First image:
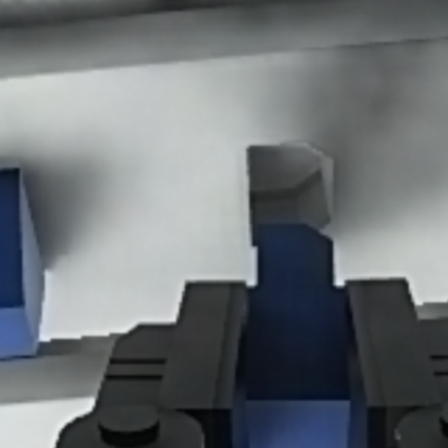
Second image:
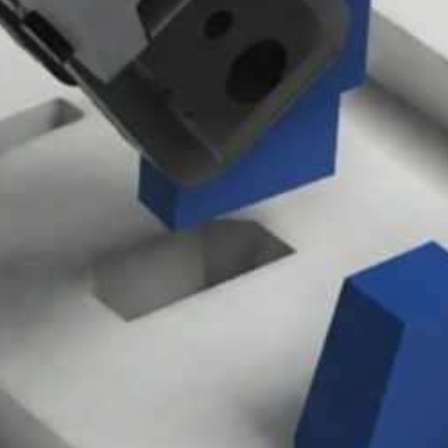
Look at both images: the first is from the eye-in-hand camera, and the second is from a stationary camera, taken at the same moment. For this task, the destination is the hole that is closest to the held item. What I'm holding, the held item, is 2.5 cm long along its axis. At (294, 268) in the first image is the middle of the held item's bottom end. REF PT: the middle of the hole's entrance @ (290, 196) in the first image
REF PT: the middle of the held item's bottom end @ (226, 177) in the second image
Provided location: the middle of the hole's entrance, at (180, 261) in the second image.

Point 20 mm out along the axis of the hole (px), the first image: (310, 326)
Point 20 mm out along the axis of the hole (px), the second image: (172, 74)
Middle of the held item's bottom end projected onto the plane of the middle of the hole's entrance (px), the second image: (229, 244)
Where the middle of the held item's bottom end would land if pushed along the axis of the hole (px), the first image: (287, 223)

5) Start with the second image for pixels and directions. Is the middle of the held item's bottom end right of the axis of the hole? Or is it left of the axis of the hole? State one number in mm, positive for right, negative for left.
+5

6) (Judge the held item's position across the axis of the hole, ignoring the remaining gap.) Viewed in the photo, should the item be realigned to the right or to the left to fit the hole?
Left

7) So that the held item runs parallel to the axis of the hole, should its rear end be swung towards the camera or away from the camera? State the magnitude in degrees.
4 deg away

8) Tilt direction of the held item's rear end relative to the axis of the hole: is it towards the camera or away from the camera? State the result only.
Towards

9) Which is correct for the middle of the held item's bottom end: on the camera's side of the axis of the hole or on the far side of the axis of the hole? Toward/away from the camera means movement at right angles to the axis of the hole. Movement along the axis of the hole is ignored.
Far side

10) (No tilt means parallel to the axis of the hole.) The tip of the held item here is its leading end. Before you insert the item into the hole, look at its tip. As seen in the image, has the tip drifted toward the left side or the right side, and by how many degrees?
The left side, 5 degrees

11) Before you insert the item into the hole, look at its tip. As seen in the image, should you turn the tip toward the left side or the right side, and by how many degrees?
The right side, 5 degrees

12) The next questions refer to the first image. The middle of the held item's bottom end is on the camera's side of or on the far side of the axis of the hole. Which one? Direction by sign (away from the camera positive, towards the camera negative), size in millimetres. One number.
+5

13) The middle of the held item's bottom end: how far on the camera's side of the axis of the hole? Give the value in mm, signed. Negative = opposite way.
-5
